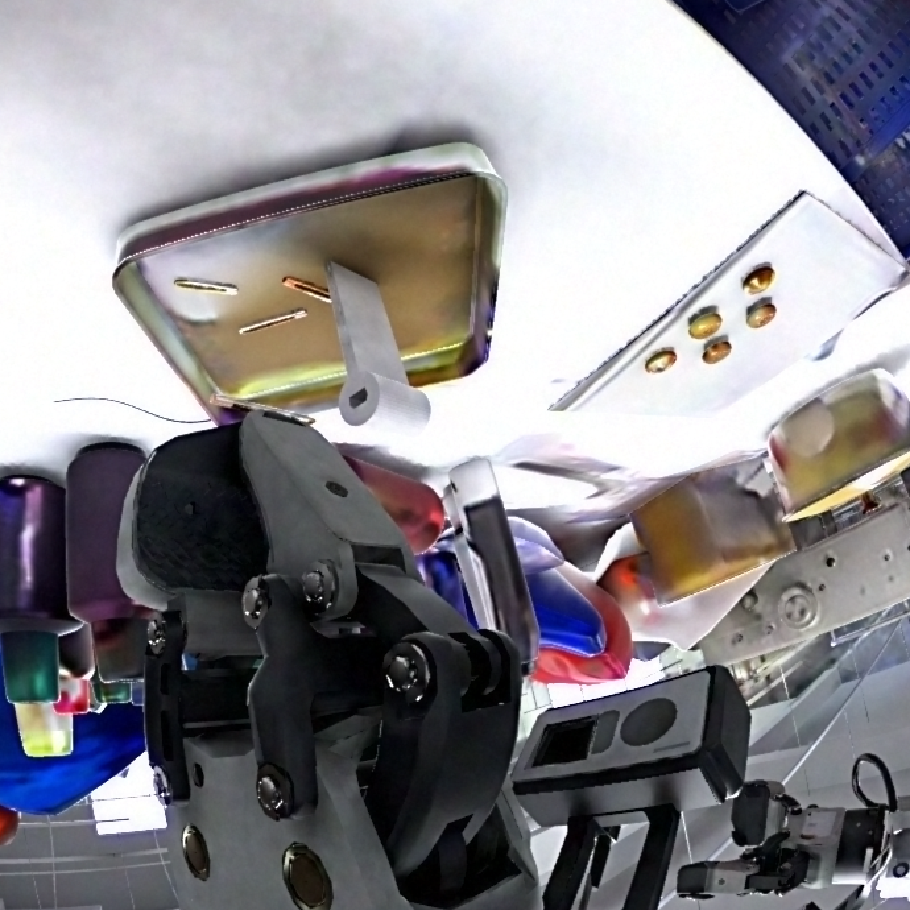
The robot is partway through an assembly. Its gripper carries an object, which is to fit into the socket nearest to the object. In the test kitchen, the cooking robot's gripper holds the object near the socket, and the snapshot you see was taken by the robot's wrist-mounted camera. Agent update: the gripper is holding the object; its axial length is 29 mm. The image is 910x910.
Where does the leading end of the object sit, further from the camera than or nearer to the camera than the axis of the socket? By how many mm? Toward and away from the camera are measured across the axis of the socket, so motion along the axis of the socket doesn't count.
6.3 mm nearer
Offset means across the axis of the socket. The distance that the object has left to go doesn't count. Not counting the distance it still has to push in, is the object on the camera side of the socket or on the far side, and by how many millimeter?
On the camera side, 6.3 mm.
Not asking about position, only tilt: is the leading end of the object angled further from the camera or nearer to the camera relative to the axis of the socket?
nearer
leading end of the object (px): (314, 422)
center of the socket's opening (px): (358, 398)
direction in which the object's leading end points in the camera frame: [0.77, 0.21, 0.61]
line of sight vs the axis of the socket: 46.1°
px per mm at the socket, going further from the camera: 2.5
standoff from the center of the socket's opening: 18.5 mm
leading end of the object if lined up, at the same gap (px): (308, 383)
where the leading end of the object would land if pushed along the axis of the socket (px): (365, 435)
